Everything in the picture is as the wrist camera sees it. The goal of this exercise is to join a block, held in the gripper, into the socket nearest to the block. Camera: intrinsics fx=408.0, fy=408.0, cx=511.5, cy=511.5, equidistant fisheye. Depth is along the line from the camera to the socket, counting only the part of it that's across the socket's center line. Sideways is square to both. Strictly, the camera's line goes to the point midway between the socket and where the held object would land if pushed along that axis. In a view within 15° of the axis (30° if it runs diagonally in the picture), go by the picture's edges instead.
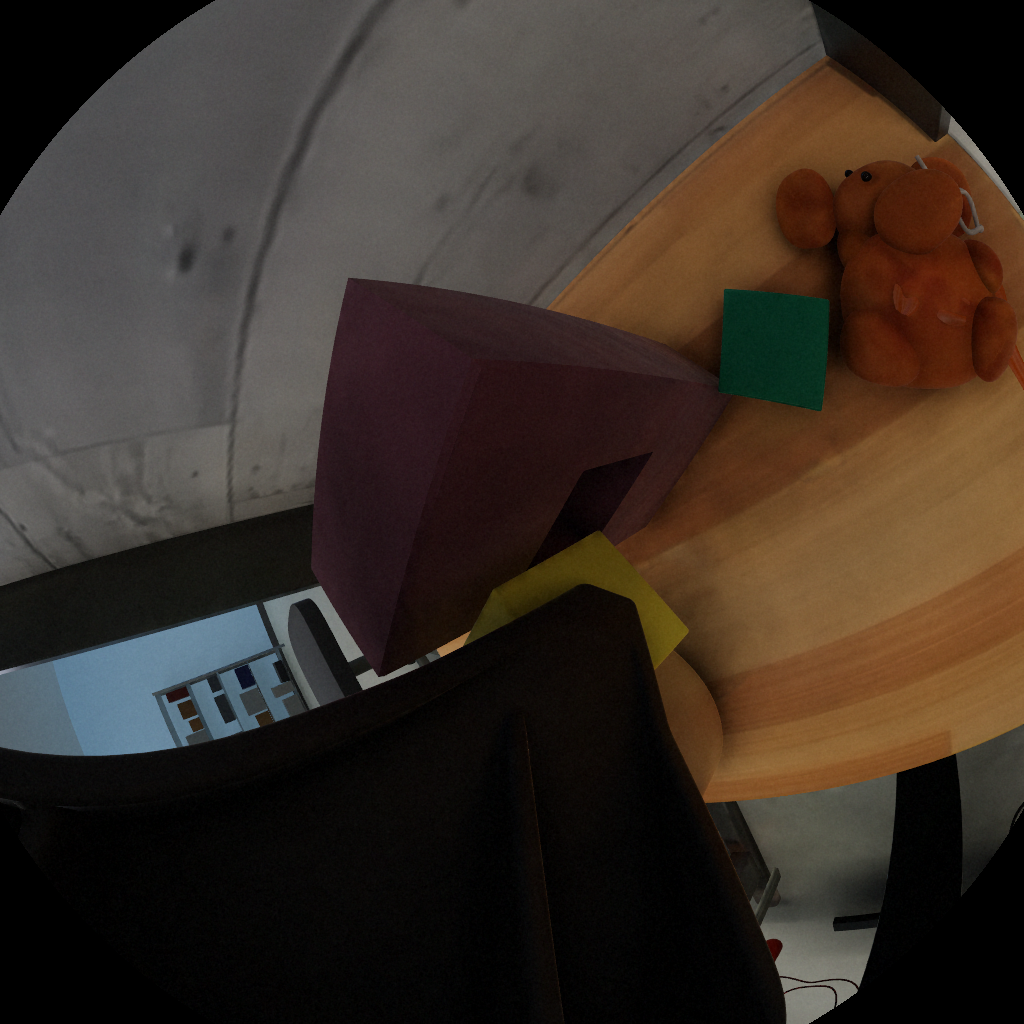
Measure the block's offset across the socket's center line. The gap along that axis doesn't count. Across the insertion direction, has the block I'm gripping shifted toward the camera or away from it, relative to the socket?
It has shifted toward the camera.
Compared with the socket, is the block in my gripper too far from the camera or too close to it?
It's too close to the camera.
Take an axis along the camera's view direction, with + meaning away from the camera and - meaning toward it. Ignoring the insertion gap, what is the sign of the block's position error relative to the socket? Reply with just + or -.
-
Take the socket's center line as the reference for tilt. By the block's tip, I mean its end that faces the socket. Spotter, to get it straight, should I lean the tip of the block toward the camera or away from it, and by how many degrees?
Away from the camera, 2.1°
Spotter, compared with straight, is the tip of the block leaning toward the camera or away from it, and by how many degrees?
Toward the camera, 2.1°
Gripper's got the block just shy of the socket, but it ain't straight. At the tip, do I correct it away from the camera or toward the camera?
Away
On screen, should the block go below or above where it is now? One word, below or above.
above
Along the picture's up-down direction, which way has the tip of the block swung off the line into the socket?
Upward
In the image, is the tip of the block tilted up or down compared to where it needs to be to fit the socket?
up
